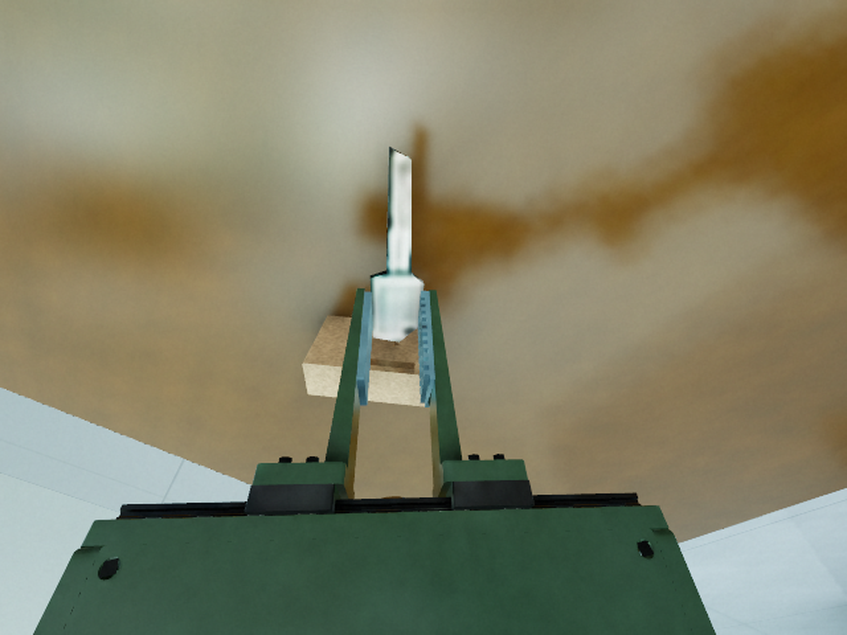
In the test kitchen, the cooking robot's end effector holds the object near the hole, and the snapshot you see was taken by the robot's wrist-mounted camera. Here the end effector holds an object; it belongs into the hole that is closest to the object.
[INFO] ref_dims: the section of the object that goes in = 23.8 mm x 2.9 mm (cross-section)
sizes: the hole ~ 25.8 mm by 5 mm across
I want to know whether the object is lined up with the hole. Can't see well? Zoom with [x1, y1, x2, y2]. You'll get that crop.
[310, 190, 530, 410]
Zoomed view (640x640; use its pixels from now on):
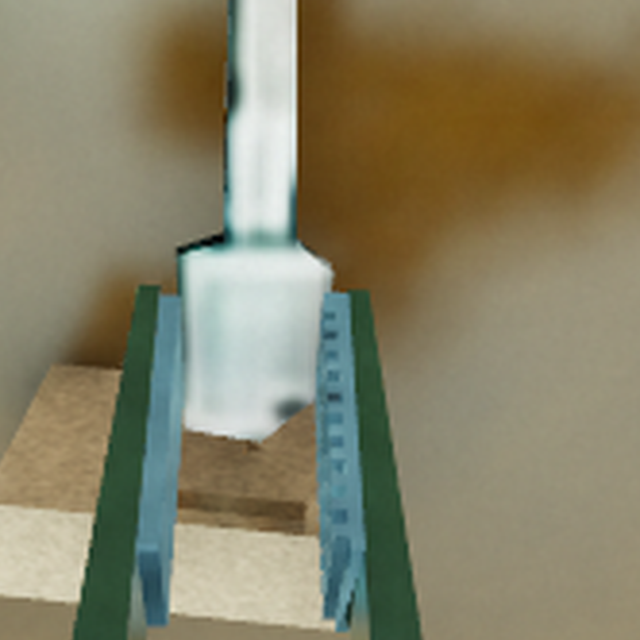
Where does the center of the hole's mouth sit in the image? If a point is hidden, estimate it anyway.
[238, 505]
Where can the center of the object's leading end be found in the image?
[249, 437]
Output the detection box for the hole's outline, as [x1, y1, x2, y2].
[167, 489, 307, 521]
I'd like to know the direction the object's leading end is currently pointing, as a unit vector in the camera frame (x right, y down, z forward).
[-0.06, 0.81, 0.59]
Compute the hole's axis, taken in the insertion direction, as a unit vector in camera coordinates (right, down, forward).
[-0.06, 0.81, 0.59]
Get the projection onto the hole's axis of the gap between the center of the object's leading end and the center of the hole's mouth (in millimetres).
16.8 mm
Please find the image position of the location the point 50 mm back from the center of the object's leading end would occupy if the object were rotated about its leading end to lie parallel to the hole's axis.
[254, 180]
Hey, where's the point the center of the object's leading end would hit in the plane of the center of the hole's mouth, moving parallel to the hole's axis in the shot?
[248, 506]
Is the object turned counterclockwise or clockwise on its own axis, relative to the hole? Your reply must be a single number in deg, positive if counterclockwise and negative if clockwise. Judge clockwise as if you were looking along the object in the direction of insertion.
13
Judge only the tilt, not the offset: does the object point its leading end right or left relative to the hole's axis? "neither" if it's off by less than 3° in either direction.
neither
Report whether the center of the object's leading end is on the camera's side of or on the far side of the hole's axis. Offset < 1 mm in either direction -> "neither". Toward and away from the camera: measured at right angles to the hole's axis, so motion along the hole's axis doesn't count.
neither
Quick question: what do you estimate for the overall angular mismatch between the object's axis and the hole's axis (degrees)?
0°
